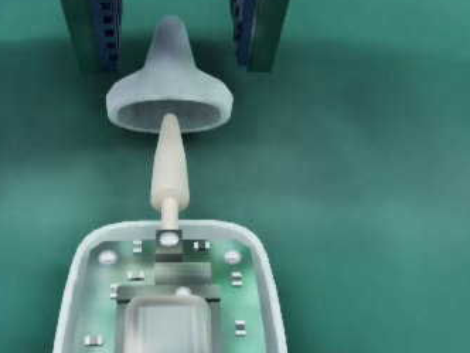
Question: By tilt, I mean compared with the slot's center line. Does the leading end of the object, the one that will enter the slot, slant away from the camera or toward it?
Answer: away
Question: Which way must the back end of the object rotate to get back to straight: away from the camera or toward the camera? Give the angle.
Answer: Away from the camera, 8°
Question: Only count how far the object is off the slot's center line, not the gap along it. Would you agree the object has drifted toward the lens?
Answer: Yes
